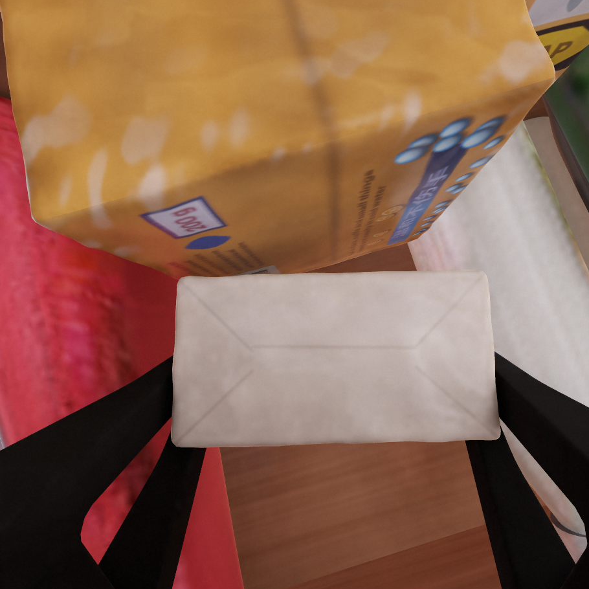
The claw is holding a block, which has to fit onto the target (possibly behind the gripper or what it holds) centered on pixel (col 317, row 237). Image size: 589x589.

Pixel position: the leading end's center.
(332, 284)

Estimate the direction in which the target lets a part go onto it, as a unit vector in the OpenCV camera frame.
[-0.29, -0.94, 0.18]

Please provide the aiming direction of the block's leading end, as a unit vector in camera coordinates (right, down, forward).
[-0.02, -0.99, 0.15]

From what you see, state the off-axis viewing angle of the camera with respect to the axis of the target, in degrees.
75

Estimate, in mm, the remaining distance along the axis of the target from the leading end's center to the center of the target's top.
11.9 mm

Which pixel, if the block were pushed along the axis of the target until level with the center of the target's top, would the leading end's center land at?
(321, 248)

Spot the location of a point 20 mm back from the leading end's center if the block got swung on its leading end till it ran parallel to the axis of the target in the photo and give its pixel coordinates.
(351, 346)

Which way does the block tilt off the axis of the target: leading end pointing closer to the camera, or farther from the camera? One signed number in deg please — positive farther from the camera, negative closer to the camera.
-2

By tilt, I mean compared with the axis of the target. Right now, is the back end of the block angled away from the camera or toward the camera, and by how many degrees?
Away from the camera, 2 degrees

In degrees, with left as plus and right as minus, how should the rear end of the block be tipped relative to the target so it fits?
-15°

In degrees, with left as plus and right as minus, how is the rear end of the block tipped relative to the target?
+15°

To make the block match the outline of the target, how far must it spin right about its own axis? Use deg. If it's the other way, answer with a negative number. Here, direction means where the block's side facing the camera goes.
1

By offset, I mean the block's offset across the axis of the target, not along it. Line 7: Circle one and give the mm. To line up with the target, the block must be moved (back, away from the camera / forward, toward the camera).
Forward, toward the camera, 15.3 mm

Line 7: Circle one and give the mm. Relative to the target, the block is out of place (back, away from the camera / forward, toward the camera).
Back, away from the camera, 15.3 mm
